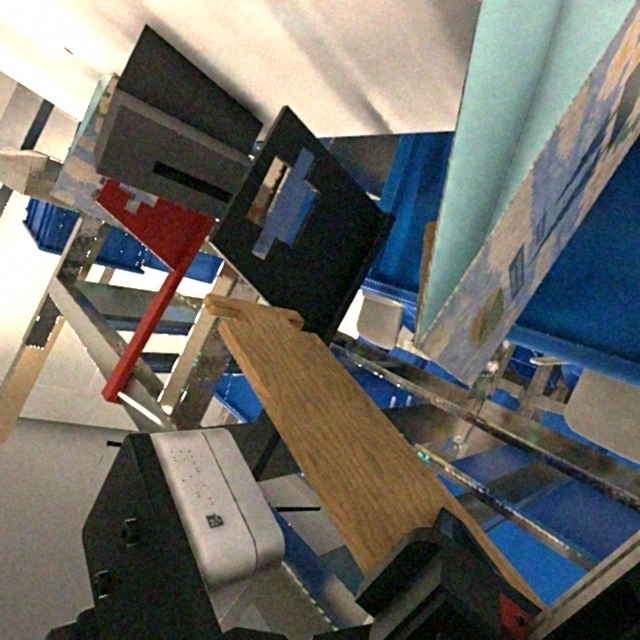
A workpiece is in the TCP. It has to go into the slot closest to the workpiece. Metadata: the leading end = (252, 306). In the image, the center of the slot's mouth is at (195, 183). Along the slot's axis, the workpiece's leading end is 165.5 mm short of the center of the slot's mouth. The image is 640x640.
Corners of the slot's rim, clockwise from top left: (156, 160), (233, 194), (228, 203), (151, 171)
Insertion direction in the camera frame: [-0.41, -0.64, 0.64]
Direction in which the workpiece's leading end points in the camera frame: [-0.52, -0.58, 0.63]
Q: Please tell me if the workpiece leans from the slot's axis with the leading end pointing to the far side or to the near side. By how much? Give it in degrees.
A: Far side, 1°
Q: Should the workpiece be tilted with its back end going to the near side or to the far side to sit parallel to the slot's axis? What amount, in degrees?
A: Far side, 1°
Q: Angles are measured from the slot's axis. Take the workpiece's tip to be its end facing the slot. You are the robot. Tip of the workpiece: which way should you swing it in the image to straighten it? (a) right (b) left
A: a
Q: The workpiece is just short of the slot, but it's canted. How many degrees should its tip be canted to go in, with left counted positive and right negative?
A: -7°
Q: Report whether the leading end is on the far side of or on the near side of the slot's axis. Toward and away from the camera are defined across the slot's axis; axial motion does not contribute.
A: Far side
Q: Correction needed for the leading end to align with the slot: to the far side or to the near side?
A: Near side
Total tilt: 7°
